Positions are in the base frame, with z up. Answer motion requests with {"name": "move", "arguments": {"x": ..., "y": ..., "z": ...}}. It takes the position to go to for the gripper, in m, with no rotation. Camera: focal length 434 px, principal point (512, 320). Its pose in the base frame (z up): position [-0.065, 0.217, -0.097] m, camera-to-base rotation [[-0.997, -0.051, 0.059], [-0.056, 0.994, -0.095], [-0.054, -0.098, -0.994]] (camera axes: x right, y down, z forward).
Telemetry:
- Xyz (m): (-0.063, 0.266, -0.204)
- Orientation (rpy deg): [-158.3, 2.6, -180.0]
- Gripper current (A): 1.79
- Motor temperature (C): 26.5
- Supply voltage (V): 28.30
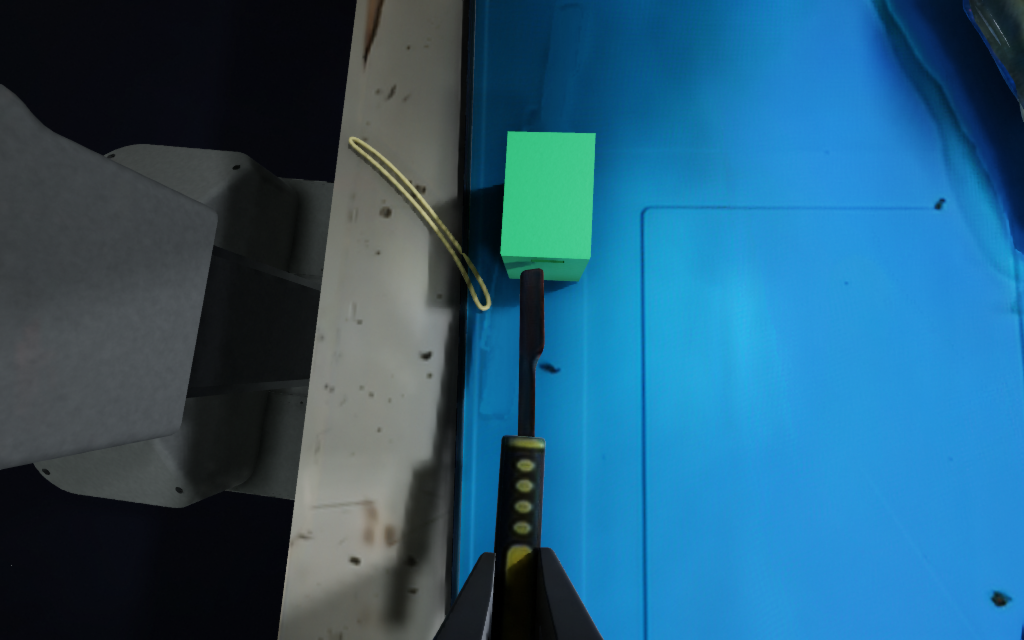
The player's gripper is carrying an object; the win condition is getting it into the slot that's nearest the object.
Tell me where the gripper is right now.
(-0.063, 0.266, -0.204)
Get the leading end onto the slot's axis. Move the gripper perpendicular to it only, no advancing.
{"name": "move", "arguments": {"x": -0.067, "y": 0.266, "z": -0.204}}
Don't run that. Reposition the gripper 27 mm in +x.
{"name": "move", "arguments": {"x": -0.036, "y": 0.266, "z": -0.204}}
